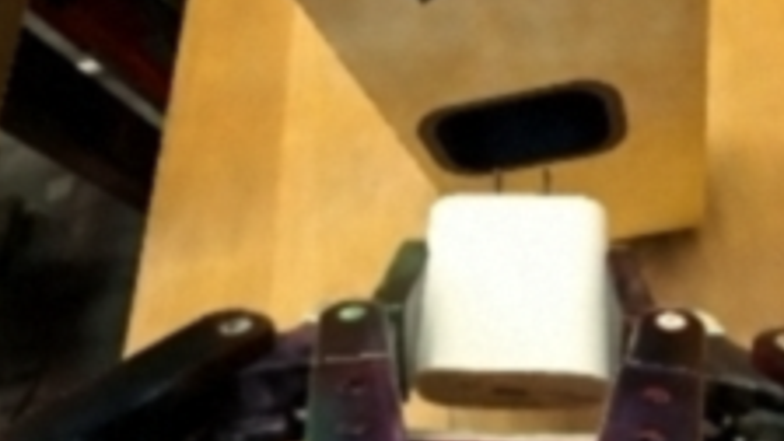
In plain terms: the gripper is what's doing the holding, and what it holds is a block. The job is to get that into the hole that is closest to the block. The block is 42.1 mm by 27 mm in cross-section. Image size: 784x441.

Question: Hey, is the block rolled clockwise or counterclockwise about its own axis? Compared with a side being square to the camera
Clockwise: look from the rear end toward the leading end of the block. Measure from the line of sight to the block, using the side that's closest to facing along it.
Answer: Counterclockwise
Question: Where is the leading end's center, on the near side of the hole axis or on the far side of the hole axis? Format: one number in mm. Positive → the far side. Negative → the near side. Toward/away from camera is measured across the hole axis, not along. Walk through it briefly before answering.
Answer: Leading end at (522, 172), hole at (524, 133)
Gap along the axis ≈ 15.8 mm
Pushed straight in, it lands at (517, 120)
Its miss has a component of 13.1 px to the near side
Scale that way ≈ 2.05 px/mm
Offset = 13.1 / 2.05 = 6.4 mm
Final answer: -6.4
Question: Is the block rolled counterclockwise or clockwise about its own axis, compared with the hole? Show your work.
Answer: Across its leading end, its midline runs from (494, 171) to (549, 172)
Matched to the hole, that would run from (495, 174) to (549, 169)
So it's rolled about 10° clockwise
Final answer: Clockwise
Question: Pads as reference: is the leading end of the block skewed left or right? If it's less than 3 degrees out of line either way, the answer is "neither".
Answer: neither
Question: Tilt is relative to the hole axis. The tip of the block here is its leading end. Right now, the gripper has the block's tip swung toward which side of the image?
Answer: Right
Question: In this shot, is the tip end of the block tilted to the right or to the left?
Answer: It's tilted to the right.
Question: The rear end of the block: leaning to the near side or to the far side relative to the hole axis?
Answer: Near side
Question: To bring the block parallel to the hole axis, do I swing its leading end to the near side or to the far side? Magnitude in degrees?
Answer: 6 degrees to the near side
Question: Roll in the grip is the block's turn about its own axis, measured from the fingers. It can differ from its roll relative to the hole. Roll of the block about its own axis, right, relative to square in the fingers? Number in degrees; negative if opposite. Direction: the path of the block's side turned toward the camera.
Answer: -3
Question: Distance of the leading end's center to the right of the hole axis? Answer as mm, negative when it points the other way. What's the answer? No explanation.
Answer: -1.4
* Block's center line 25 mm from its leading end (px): (517, 257)
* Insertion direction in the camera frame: [-0.07, -0.89, 0.45]
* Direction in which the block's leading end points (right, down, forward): [0.05, -0.85, 0.53]
